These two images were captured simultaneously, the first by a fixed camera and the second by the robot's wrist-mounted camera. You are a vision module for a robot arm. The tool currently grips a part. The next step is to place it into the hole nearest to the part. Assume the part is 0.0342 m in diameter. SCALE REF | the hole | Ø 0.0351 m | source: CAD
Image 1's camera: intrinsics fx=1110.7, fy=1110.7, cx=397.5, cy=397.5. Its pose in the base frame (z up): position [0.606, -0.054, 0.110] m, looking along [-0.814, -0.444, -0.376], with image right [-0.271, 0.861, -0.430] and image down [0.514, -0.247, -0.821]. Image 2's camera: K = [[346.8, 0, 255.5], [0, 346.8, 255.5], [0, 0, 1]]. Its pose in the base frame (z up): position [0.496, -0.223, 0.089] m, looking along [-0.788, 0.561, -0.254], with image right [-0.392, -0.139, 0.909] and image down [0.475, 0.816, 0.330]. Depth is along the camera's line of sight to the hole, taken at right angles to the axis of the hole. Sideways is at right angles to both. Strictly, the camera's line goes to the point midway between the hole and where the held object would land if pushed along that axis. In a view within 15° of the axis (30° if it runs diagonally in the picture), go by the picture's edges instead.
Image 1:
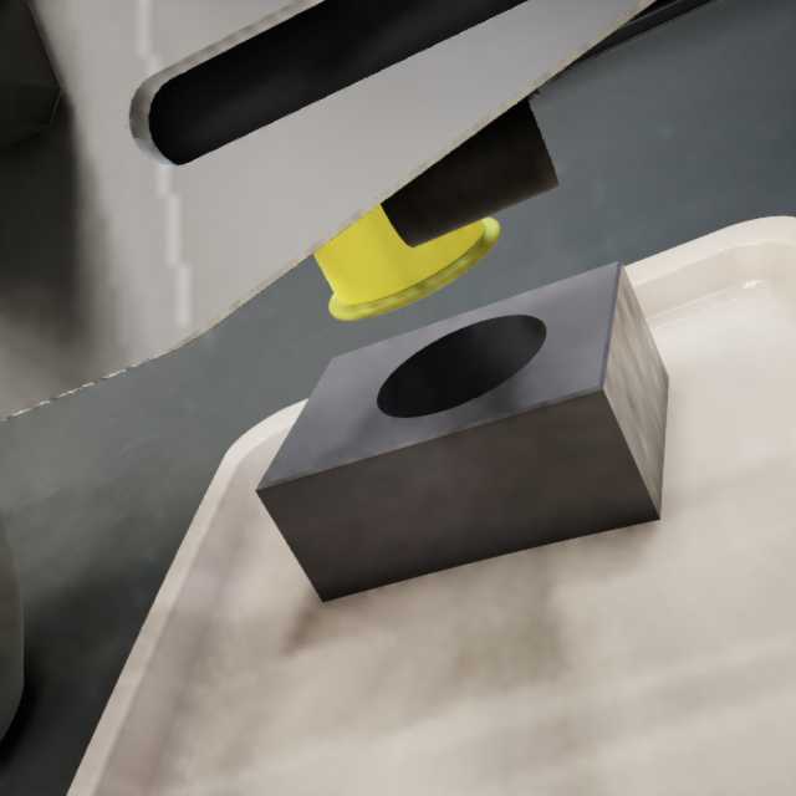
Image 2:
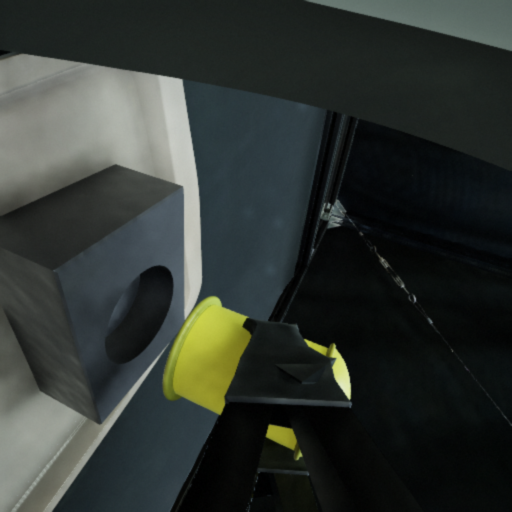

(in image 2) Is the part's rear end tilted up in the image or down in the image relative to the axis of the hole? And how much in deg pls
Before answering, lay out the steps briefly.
Leading end at (193, 345)
10 mm back along its center line: (221, 357)
If it were straight, that would be at (221, 358)
The difference has a component of 0.6 px up in the image
At about 3.35 px/mm, that's 0.6 / 3.35 = 0.2 mm
Its rear end leans asin(0.2 / 10) = 1° that way, so its leading end points down in the image
Answer: up, 1 degree
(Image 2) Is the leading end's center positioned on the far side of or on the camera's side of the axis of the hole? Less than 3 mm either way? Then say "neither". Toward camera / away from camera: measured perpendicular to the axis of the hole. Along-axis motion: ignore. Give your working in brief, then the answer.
Image 2: leading end at (193, 345), hole at (143, 314)
Image 1: leading end at (415, 271), hole at (460, 364)
Let g be the gap along the axis, d the offset away from image 2's camera, and s the offset downward in image 2
s ≈ 2.6 mm
In image 2 it looks 18.5 mm out along the axis: 0.89 g + 0.46 d - 0.01 s = 18.5
In image 1 it looks 0.2 mm across the axis (right is positive): 0.98 d + 0.22 s = 0.2
Solving: g = 21.0 mm, d = -0.4 mm
Answer: neither
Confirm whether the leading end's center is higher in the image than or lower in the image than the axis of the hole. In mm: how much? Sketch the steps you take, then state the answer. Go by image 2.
Leading end at (193, 345), hole at (143, 314)
Gap along the axis ≈ 21.1 mm
Pushed straight in, it lands at (139, 321)
Its miss has a component of 8.1 px down in the image
Scale that way ≈ 3.1 px/mm
Offset = 8.1 / 3.1 = 2.6 mm
Answer: lower, 2.6 mm
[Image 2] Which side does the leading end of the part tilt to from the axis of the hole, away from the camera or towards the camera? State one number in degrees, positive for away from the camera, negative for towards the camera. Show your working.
Leading end at (193, 345)
10 mm back along its center line: (221, 357)
If it were straight, that would be at (221, 358)
The difference has a component of 0.1 px towards the camera
At about 0.76 px/mm, that's 0.1 / 0.76 = 0.1 mm
Its rear end leans asin(0.1 / 10) = 1° that way, so its leading end points away from the camera
Answer: 1
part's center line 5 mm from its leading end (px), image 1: (403, 247)
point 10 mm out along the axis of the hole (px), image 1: (438, 319)
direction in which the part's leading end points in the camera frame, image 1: [0.45, 0.82, 0.36]
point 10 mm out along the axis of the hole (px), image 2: (168, 325)
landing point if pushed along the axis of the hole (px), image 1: (463, 368)
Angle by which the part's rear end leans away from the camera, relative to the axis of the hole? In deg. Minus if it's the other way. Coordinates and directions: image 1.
1
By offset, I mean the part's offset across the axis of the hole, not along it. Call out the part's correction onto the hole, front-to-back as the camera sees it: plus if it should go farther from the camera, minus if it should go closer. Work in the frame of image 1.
+2.6 mm
